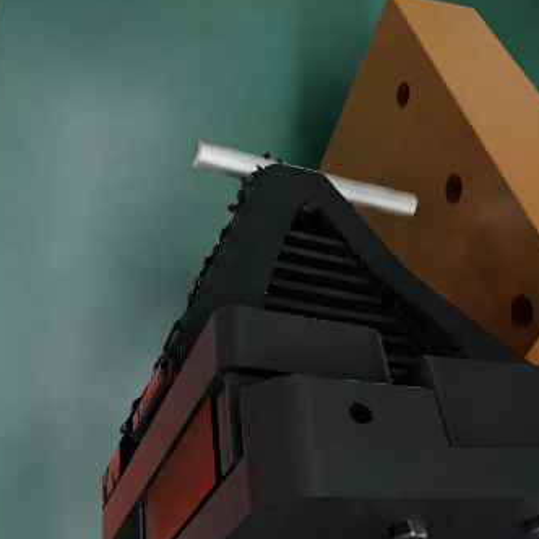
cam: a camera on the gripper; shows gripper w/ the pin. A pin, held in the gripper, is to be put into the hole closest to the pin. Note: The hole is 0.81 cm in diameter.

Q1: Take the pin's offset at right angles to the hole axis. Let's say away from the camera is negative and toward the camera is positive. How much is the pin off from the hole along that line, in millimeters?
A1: -4.2 mm
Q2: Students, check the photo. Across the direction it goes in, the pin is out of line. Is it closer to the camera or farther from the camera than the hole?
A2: Farther
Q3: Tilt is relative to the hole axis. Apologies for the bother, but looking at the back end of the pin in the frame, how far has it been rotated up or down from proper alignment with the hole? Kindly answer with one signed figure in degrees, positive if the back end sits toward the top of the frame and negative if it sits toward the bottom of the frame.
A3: +8°
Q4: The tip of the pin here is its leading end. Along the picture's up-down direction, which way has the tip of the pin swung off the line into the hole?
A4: Downward
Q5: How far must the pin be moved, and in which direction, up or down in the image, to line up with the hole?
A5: 5.0 mm up
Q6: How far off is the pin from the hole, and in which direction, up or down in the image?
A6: 5.0 mm down
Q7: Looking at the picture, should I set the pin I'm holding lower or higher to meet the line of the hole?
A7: higher
